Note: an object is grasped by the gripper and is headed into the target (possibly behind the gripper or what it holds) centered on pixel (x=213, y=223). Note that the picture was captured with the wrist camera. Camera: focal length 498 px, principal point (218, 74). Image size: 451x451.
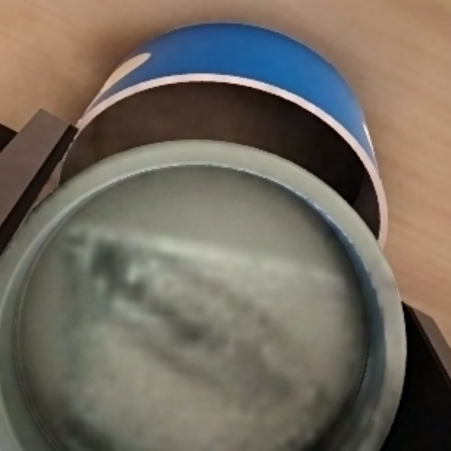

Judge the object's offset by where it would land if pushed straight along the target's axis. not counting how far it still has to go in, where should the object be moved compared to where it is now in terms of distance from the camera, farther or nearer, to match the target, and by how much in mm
nearer, 9.6 mm

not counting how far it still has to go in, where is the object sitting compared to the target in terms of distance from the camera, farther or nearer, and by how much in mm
farther, 9.6 mm

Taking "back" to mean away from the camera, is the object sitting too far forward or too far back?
too far back

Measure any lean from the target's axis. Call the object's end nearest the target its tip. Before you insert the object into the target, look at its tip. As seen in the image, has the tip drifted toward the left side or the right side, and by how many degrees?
The left side, 6 degrees

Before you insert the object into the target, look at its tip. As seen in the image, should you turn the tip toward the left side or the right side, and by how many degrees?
The right side, 6 degrees

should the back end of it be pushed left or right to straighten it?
left

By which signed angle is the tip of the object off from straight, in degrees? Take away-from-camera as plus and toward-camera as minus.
+25°
